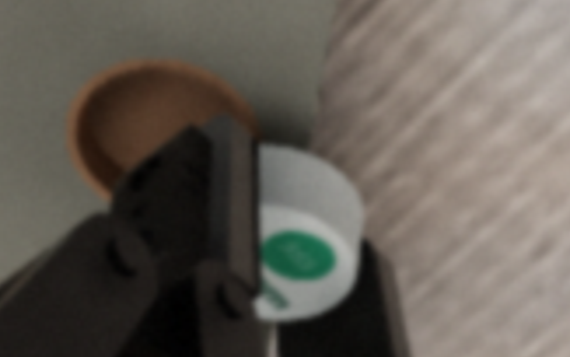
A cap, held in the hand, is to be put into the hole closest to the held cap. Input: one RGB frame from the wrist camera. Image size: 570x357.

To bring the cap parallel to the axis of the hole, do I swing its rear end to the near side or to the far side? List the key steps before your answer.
Leading end at [275, 205]
10 mm back along its center line: [265, 253]
If it were straight, that would be at [268, 245]
The difference has a component of 8.7 px to the far side
At about 4.67 px/mm, that's 8.7 / 4.67 = 1.9 mm
Its rear end leans asin(1.9 / 10) = 11° that way, so its leading end points to the near side
Final answer: near side
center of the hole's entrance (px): [164, 142]
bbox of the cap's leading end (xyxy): [188, 143, 363, 261]
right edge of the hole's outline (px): [251, 162]
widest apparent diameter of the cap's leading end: 177 px
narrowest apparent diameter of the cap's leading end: 115 px
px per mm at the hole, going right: 5.7
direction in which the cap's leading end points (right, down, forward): [0.10, -0.57, 0.82]
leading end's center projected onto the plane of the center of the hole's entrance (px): [279, 179]
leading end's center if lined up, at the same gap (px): [155, 167]
